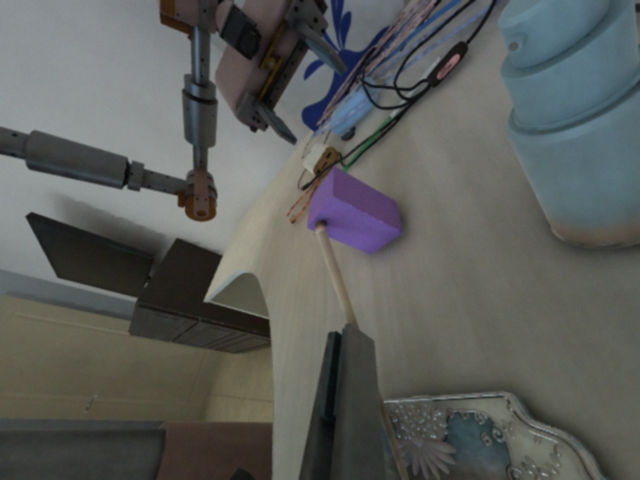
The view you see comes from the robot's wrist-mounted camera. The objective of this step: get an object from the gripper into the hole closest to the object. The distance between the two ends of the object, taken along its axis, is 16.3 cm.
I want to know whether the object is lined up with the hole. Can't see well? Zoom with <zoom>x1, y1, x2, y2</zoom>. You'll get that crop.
<zoom>250, 190, 350, 290</zoom>
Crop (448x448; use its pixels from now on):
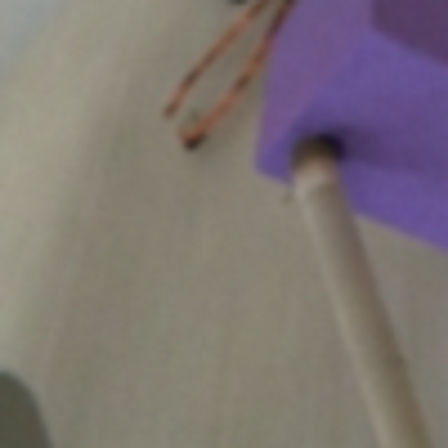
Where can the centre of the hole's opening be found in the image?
(321, 152)
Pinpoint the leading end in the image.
(305, 144)
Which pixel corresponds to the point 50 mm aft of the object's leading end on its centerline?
(381, 366)
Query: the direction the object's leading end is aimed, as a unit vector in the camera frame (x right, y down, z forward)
[-0.26, -0.81, 0.53]
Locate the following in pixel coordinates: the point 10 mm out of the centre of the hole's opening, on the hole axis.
(318, 189)
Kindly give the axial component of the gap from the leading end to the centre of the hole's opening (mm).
1.0 mm
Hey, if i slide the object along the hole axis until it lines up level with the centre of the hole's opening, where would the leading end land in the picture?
(305, 140)
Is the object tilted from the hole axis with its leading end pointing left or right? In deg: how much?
Left, 19.5°
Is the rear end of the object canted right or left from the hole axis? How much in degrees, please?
Right, 19.5°
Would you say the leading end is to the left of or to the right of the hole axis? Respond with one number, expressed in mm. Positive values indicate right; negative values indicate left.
-3.5
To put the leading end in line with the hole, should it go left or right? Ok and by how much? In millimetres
Right, 3.5 mm
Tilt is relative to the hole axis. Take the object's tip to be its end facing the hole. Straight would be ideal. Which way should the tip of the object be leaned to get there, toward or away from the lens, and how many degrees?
Away from the lens, 3.7°
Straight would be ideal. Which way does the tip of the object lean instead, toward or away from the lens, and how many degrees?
Toward the lens, 3.7°
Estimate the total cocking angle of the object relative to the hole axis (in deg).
19.8°
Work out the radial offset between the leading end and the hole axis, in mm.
4.6 mm
